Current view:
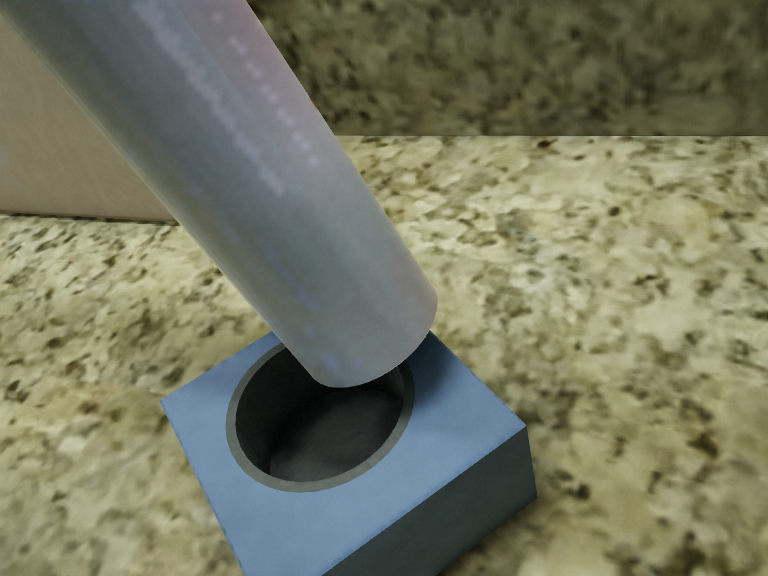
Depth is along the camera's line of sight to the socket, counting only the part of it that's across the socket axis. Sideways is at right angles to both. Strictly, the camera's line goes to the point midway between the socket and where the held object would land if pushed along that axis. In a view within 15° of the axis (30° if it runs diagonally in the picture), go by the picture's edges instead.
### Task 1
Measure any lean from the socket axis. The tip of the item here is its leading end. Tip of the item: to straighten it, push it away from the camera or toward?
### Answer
Away

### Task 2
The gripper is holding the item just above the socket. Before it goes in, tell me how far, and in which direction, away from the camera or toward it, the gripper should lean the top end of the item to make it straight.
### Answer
15 degrees, toward the camera

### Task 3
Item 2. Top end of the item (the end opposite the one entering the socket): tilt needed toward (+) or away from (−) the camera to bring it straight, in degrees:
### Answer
15°

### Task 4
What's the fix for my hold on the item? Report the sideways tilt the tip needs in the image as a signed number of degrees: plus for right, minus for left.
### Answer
-13°

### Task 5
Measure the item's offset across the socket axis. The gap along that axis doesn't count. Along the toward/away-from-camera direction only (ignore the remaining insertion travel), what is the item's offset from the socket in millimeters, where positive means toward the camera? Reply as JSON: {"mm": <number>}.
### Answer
{"mm": -4.0}

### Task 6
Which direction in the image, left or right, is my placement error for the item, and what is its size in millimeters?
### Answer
Right, 18.1 mm

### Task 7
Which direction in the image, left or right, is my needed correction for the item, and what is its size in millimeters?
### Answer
Left, 18.1 mm

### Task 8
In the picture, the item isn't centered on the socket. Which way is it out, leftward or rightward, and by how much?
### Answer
Rightward, 18.1 mm
